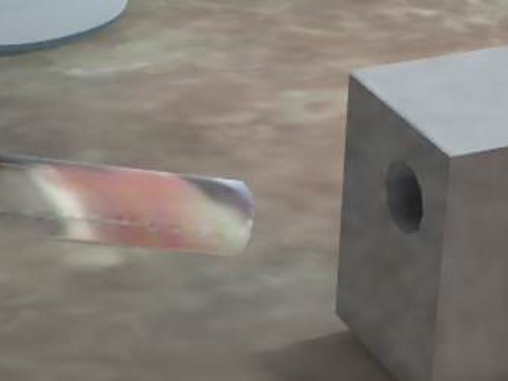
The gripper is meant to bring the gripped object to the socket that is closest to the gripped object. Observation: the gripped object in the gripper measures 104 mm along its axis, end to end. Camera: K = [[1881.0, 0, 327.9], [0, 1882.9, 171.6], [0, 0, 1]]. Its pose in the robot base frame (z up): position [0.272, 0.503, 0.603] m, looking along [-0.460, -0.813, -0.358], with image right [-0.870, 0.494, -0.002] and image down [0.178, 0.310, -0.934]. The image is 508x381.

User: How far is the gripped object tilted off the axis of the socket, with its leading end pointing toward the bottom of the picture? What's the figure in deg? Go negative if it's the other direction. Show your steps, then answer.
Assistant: Leading end at [236, 218]
30 mm back along its center line: [84, 203]
If it were straight, that would be at [82, 248]
The difference has a component of 43.9 px toward the top of the picture
At about 5.66 px/mm, that's 43.9 / 5.66 = 7.8 mm
Its back end leans asin(7.8 / 30) = 15° that way, so its leading end points toward the bottom of the picture
So: 15
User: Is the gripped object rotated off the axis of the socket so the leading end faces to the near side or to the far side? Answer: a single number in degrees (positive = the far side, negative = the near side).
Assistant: 5
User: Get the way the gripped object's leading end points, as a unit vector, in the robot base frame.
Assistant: [-0.96, 0.08, -0.27]
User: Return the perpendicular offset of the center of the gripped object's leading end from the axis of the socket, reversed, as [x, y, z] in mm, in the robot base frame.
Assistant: [0.0, 0.7, -1.7]
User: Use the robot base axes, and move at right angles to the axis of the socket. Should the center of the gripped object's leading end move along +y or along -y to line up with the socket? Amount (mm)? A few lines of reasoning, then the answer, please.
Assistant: Move toward the bottom of the picture ≈ 1.8 mm, along [0.02, 0.41, -0.91]
Move to the far side ≈ 0.0 mm, along [-0.04, -0.91, -0.41]
y: 1.8 × 0.41 + 0.0 × -0.91 = 0.7 mm
So: +y, 0.7 mm
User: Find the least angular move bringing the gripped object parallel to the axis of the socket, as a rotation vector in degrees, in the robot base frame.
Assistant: [1, 16, 2]
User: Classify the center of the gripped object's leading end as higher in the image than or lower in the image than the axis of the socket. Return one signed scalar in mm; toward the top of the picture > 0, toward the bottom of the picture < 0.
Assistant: 1.8
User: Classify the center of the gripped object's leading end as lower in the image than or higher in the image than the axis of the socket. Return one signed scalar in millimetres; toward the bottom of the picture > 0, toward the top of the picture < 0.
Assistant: -1.8
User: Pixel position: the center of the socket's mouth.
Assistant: [403, 197]
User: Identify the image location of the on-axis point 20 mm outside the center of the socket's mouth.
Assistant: [310, 214]
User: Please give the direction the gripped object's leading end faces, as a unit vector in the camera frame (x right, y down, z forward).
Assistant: [0.87, 0.10, 0.47]
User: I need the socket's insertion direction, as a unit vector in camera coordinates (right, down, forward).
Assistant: [0.89, -0.16, 0.42]
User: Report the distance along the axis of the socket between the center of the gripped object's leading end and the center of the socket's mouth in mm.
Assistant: 34.7 mm
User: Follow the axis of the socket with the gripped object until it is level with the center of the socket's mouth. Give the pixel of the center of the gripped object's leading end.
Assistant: [402, 187]
